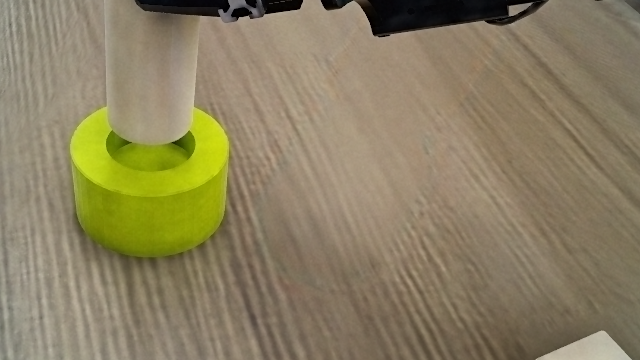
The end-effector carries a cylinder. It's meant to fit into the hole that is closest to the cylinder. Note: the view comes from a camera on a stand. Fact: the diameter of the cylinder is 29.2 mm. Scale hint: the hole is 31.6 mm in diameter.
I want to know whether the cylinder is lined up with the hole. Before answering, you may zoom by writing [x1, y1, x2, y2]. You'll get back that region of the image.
[10, 10, 240, 240]
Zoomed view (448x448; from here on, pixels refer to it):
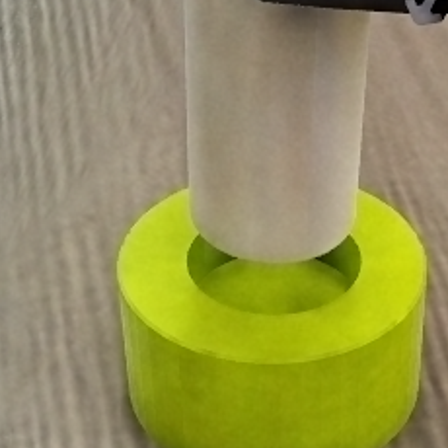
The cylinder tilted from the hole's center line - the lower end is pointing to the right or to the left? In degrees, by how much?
2° left
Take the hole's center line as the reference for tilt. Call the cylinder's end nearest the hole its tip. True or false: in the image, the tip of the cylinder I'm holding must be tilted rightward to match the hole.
True
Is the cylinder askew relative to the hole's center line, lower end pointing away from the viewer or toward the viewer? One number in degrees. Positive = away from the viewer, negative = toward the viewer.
3
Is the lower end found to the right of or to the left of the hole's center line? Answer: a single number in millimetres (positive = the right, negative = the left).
-0.2
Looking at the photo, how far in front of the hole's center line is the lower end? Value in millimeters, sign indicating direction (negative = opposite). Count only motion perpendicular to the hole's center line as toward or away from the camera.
0.3
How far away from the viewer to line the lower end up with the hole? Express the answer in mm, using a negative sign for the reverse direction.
0.3
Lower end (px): [273, 211]
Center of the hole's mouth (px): [275, 259]
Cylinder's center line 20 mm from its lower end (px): [275, 121]
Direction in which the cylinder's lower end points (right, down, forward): [-0.17, 0.71, 0.68]
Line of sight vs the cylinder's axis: 50°
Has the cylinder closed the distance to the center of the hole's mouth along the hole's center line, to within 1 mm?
No
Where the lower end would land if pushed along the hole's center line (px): [274, 260]
